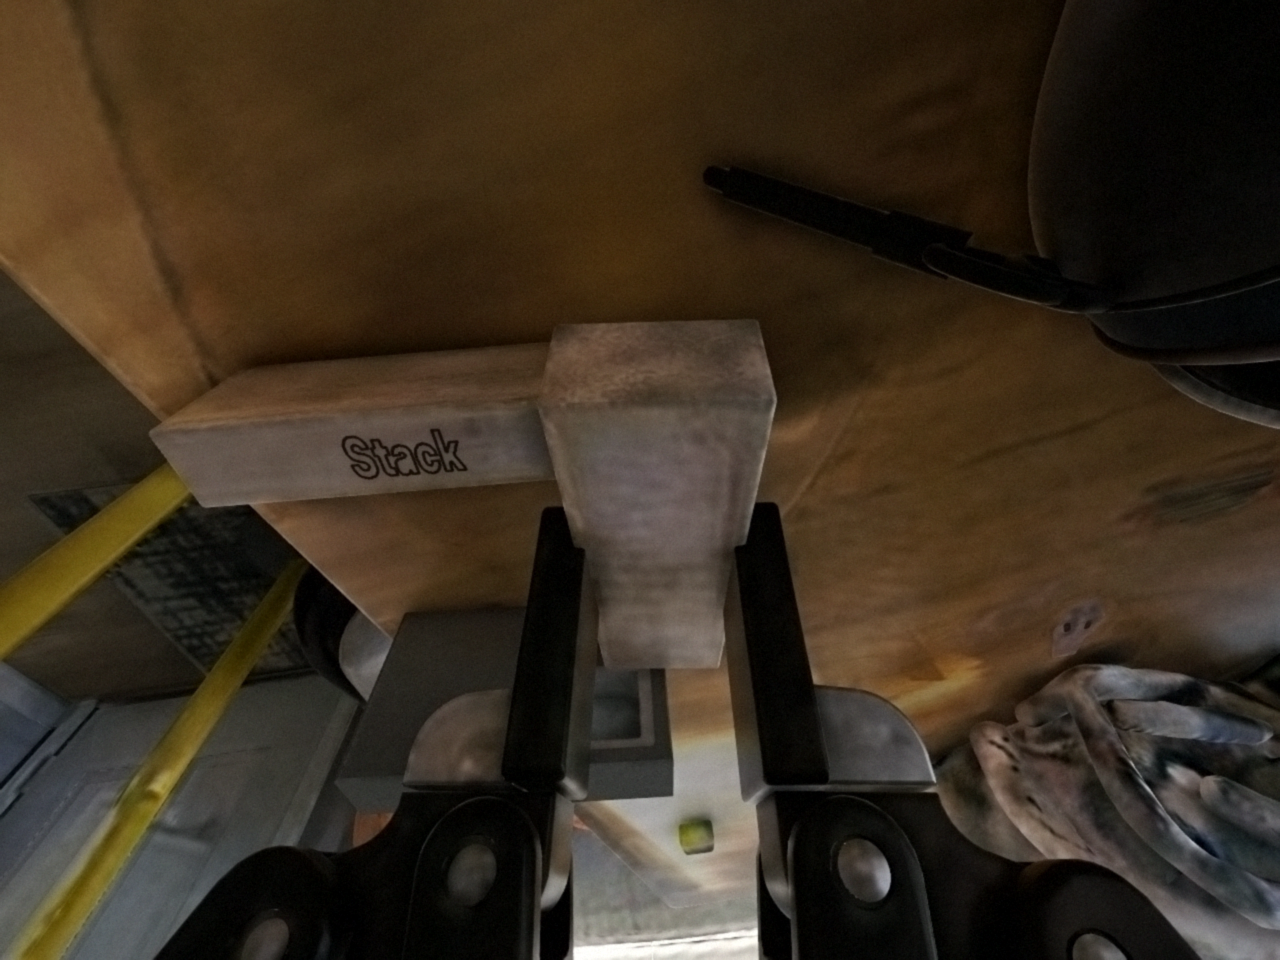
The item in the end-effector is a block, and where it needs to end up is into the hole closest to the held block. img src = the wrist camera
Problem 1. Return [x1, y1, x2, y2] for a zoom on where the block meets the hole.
[390, 170, 1090, 870]
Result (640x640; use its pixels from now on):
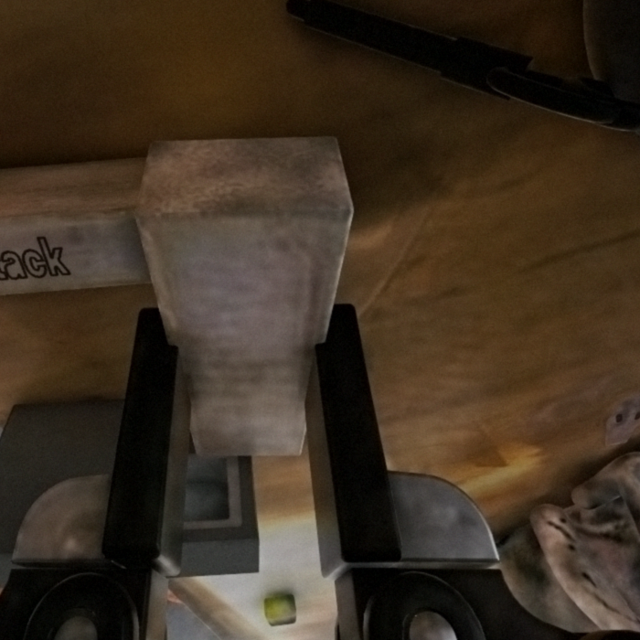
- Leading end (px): x=248, y=426
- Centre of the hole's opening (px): x=175, y=489
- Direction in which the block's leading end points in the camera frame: [0.04, 0.65, 0.76]
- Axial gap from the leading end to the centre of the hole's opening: 11.7 mm
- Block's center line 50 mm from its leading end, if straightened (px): x=245, y=253
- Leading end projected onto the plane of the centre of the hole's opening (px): x=248, y=454
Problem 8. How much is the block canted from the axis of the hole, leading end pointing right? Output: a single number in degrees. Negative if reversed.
+2
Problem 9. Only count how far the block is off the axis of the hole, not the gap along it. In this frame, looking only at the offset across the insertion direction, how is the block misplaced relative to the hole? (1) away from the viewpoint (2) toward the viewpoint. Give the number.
1
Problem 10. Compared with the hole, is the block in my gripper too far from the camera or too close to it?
It's too far from the camera.
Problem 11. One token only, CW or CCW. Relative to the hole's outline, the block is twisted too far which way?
CW
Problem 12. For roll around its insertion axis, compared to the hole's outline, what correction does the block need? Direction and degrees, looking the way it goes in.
Counterclockwise 4°
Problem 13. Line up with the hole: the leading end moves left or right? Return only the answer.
Left
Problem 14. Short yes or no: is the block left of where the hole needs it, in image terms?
No
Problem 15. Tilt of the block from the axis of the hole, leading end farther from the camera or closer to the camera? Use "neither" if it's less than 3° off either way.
Farther
